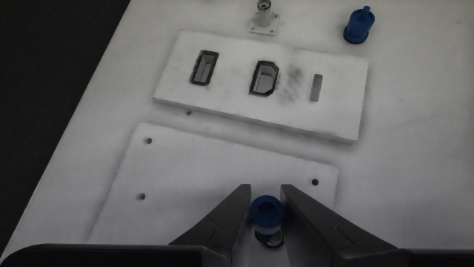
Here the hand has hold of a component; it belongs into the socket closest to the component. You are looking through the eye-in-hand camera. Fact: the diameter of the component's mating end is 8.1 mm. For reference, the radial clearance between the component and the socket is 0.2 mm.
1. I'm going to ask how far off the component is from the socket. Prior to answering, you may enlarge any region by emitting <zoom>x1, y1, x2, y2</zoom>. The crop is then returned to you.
<zoom>220, 167, 320, 267</zoom>
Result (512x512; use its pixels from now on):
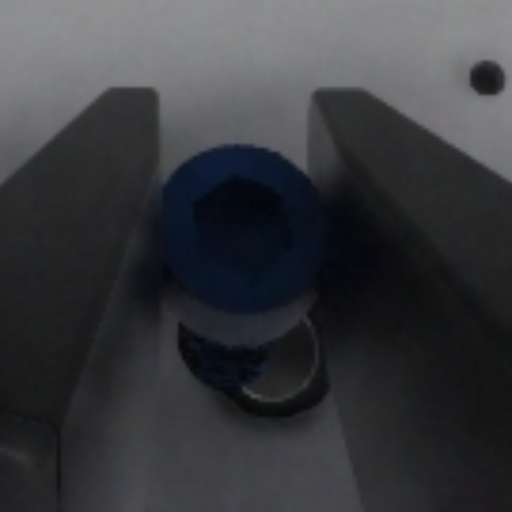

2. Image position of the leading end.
[223, 342]

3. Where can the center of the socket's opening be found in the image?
[270, 349]

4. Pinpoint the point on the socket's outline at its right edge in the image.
[319, 349]

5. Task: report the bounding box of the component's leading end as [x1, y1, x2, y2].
[177, 296, 270, 391]

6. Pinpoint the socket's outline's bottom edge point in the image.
[272, 401]

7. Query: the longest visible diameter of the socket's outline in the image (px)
103

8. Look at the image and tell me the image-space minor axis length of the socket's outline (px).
95

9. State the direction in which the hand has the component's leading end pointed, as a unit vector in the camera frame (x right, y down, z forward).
[0.03, 0.60, 0.80]

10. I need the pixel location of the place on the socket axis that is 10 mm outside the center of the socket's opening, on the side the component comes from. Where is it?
[272, 350]

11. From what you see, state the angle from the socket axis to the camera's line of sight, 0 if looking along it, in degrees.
1

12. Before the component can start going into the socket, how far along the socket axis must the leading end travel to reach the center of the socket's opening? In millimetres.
Can't tell exactly when looking along the axis: probably 0 to 13 mm. A look from the side would help.

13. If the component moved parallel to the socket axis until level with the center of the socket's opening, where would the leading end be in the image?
[224, 342]

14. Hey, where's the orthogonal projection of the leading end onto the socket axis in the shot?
[271, 349]

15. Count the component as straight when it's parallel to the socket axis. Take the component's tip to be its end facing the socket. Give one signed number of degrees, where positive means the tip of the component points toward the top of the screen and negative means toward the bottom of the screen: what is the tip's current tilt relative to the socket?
-17

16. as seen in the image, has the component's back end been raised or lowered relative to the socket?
it's been raised.

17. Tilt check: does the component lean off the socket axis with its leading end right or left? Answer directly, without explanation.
Left

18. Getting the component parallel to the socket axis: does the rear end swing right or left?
Left

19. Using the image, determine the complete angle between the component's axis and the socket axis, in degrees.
17
